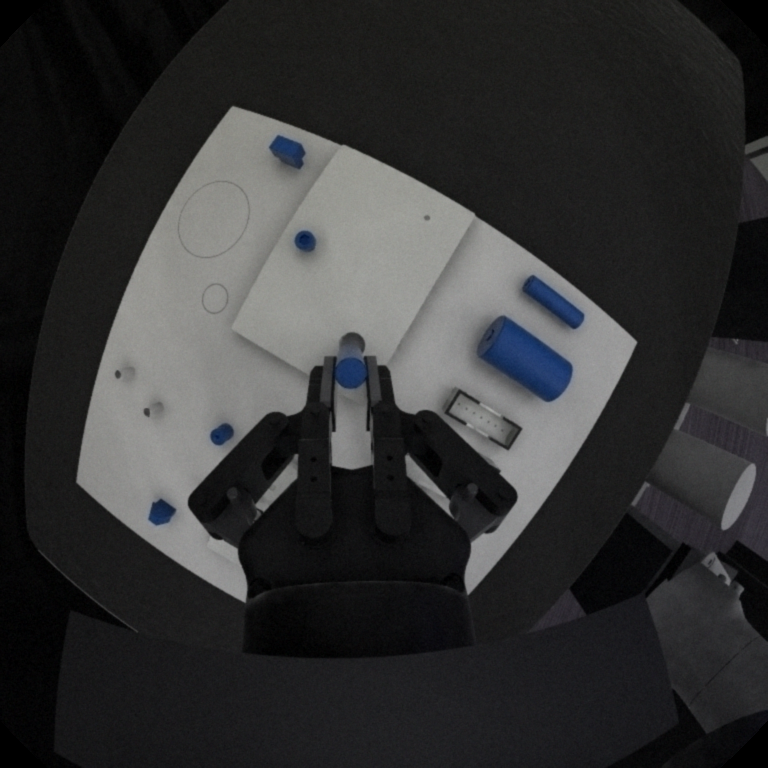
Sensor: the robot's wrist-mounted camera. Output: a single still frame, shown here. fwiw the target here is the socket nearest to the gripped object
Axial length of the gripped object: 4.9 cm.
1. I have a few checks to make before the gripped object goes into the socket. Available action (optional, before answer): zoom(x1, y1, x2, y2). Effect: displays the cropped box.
zoom(310, 300, 410, 400)
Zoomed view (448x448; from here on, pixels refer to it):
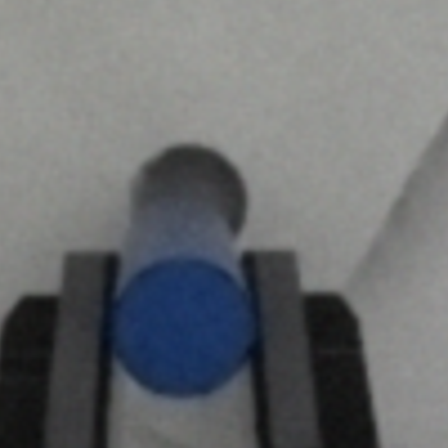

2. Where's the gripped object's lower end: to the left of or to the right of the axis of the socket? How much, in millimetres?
left, 1 mm

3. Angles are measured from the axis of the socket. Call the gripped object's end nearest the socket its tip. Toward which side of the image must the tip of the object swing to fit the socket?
Right

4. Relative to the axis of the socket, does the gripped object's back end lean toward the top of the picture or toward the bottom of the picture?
down

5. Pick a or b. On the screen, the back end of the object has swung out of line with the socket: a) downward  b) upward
a

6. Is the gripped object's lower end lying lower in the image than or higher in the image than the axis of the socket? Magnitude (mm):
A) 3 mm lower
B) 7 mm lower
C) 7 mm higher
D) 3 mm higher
B

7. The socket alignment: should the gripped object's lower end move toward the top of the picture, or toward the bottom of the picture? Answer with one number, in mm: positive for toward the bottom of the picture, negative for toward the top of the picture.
-7

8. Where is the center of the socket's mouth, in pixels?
(187, 204)

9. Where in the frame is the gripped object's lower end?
(178, 253)

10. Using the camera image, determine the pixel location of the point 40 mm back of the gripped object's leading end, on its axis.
(182, 313)

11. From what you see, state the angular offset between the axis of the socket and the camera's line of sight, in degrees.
5.7°

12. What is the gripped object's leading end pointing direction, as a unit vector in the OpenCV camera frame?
[-0.11, -0.25, 0.96]

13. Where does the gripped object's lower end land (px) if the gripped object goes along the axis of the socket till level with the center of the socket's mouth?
(180, 250)

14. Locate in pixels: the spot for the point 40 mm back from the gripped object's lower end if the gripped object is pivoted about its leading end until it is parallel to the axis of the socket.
(145, 280)

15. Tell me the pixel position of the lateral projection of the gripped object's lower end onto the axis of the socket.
(184, 205)

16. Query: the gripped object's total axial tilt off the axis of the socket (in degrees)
8.1°
